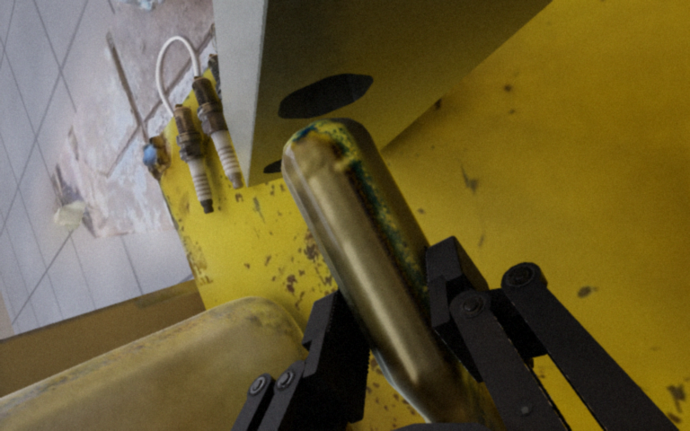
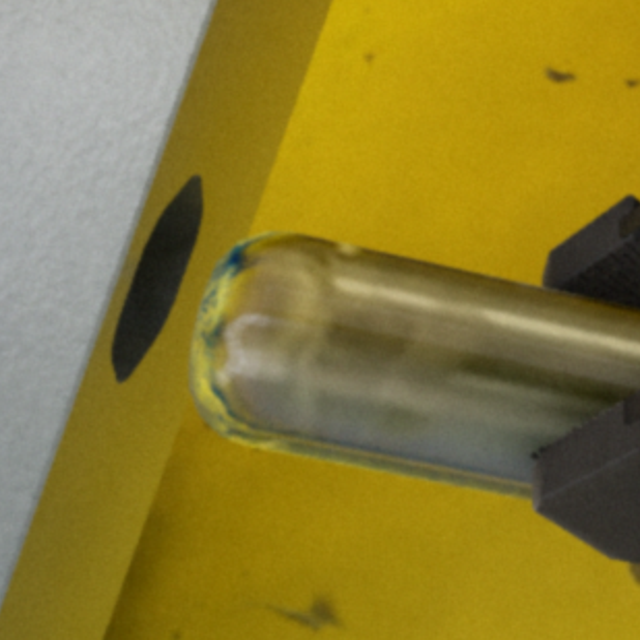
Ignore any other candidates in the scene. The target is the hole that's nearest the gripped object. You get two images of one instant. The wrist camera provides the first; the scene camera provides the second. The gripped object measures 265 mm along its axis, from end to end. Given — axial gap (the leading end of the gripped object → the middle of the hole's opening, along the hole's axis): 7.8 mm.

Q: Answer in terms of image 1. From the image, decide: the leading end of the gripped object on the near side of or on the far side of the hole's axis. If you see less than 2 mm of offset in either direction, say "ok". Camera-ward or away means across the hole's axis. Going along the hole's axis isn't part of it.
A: ok
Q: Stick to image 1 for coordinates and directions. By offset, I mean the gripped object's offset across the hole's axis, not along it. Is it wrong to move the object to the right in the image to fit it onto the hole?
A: No
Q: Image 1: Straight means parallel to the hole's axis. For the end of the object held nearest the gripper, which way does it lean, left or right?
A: right
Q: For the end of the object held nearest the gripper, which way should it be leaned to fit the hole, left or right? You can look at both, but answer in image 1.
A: left
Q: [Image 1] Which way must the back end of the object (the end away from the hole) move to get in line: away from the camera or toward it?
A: Away from the camera
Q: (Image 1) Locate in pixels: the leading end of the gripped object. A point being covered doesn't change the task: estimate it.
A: (312, 131)
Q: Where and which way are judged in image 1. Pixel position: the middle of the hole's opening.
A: (325, 98)
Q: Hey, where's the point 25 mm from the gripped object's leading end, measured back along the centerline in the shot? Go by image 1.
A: (351, 206)
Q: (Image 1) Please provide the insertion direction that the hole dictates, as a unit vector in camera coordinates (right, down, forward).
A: [-0.32, -0.95, 0.05]
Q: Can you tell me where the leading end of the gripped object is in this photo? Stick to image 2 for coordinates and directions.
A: (198, 322)
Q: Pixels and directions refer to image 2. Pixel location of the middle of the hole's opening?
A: (160, 278)
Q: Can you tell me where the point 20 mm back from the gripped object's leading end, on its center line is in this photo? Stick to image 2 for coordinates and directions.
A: (352, 355)
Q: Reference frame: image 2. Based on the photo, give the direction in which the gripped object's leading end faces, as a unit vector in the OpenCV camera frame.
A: [-0.97, -0.22, -0.13]
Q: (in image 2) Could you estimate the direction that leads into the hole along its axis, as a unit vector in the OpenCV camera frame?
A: [-0.94, -0.34, -0.01]
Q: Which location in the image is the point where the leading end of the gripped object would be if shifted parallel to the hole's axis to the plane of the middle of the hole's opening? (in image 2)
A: (140, 302)
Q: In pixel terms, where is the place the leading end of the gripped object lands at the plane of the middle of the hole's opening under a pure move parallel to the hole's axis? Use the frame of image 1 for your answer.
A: (304, 106)
